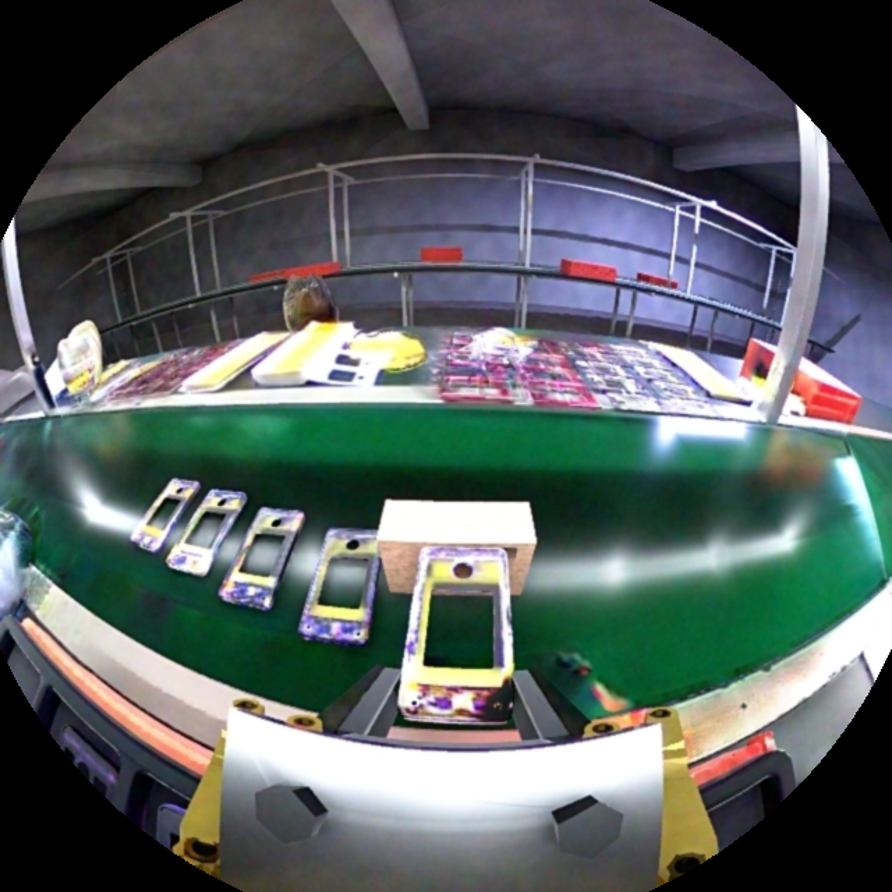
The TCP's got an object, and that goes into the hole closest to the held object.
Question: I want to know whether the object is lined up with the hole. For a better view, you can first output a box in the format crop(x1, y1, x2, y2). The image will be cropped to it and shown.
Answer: crop(320, 500, 610, 790)
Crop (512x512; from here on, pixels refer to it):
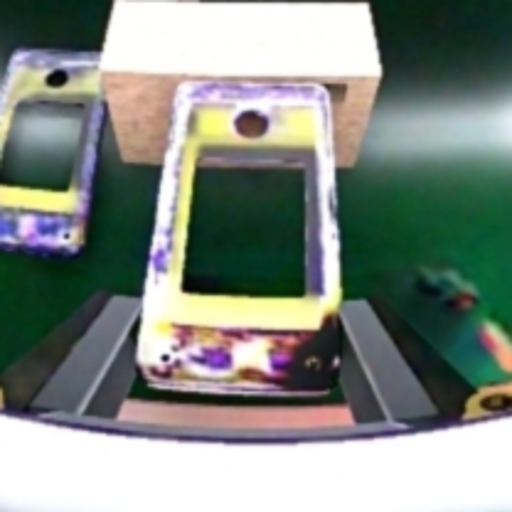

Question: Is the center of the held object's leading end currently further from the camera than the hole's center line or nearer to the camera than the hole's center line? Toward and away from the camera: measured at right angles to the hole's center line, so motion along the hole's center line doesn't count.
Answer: Nearer

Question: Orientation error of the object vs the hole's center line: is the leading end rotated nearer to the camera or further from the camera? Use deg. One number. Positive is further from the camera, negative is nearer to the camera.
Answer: 1

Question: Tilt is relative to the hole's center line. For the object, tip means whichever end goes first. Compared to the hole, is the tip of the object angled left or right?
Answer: Right.

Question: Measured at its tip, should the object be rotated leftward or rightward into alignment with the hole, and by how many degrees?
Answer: Leftward, 2°
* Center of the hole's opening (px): (265, 93)
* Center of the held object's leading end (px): (252, 87)
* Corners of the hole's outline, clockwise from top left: (184, 81), (348, 83), (343, 102), (185, 101)
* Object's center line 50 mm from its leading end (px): (246, 215)
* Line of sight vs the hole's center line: 53°
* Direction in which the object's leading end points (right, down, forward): [0.07, -0.56, 0.83]
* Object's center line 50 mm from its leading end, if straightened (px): (251, 216)
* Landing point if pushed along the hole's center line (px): (252, 84)
